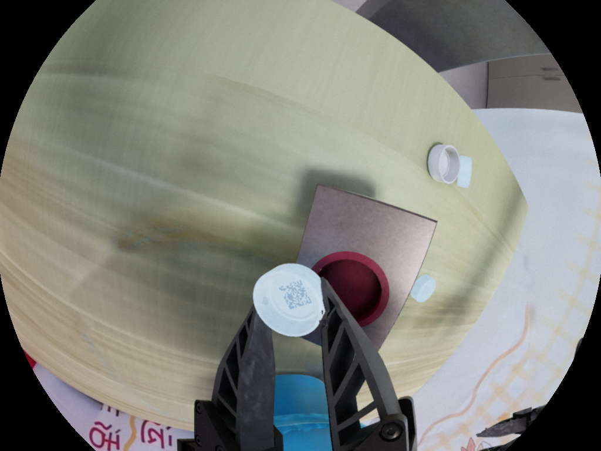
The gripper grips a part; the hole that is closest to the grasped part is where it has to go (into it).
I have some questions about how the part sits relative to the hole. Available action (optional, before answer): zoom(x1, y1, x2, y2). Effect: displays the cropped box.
zoom(200, 180, 440, 420)
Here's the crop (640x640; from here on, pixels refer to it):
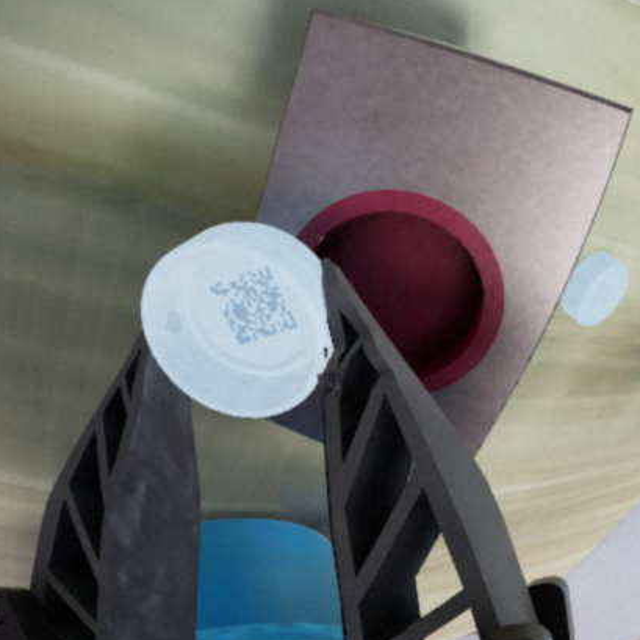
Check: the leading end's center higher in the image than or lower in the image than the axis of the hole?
Higher
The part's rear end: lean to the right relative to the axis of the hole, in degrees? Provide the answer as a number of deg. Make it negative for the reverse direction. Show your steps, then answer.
Leading end at [255, 305]
10 mm back along its center line: [232, 329]
If it were straight, that would be at [232, 328]
The difference has a component of 0.7 px to the right
At about 5.68 px/mm, that's 0.7 / 5.68 = 0.1 mm
Its rear end leans asin(0.1 / 10) = 1° that way, so its leading end points to the left
=> 1
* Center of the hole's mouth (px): [389, 301]
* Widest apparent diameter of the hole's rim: 185 px
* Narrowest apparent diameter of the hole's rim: 169 px
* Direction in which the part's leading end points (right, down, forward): [0.35, -0.11, 0.93]
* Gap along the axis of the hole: 13.6 mm
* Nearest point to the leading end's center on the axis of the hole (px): [376, 332]
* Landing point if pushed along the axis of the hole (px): [280, 278]
